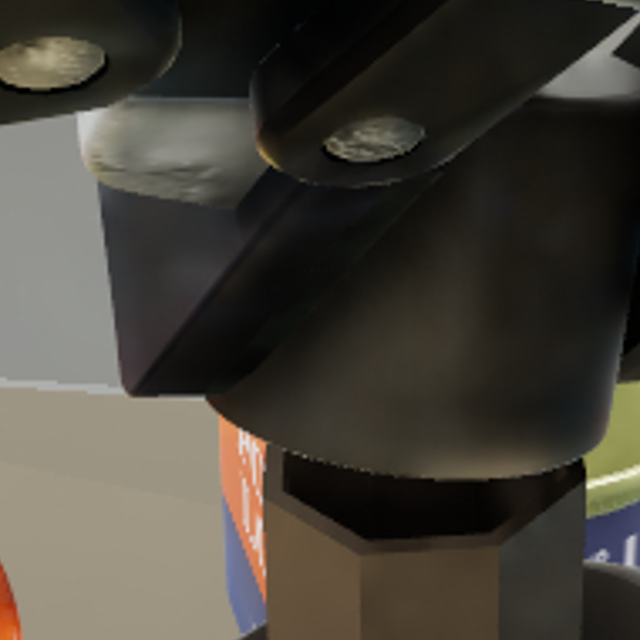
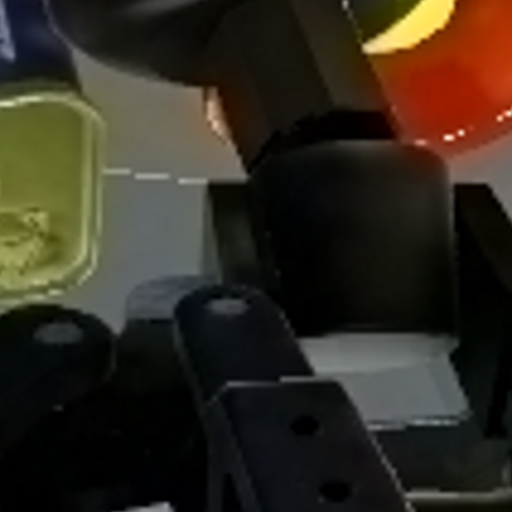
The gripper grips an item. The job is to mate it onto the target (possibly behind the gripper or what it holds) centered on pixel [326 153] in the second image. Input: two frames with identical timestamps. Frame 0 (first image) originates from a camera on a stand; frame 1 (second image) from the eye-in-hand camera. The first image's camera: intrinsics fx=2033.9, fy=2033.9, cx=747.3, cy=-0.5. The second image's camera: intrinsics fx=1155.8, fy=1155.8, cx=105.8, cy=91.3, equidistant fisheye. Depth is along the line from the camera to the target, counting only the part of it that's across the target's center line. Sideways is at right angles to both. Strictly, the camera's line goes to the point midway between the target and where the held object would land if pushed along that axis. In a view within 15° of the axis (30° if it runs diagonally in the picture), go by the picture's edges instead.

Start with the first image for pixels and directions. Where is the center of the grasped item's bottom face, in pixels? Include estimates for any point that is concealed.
(405, 400)

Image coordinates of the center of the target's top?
(424, 444)

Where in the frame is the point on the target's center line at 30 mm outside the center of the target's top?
(421, 91)

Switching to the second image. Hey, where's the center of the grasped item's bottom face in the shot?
(348, 176)

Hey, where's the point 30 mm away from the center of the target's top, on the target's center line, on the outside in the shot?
(395, 331)

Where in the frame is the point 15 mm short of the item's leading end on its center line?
(352, 275)

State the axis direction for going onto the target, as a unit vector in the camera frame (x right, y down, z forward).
[-0.22, -0.78, 0.58]

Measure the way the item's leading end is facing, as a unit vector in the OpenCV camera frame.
[0.03, -0.91, 0.41]

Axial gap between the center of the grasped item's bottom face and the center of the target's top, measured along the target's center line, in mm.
4.9 mm

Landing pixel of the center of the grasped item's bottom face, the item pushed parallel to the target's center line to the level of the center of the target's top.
(337, 149)

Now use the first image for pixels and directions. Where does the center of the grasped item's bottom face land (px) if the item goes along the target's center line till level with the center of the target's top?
(406, 454)

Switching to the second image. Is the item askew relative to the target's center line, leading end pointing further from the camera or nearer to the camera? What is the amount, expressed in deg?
7 deg nearer

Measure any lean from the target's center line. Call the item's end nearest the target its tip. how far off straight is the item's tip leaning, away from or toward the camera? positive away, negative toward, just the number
-7°

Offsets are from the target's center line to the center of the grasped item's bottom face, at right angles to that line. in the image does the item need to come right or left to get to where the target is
left

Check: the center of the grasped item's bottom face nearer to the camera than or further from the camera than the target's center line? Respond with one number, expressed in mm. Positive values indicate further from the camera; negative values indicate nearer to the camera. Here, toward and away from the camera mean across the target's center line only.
0.0

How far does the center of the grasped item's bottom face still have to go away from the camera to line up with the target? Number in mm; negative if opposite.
0.0

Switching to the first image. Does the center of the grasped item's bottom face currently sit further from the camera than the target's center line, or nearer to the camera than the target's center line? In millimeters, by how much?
1.2 mm nearer

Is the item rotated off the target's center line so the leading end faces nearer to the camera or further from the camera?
Nearer

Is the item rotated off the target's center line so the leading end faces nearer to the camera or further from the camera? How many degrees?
17 deg nearer
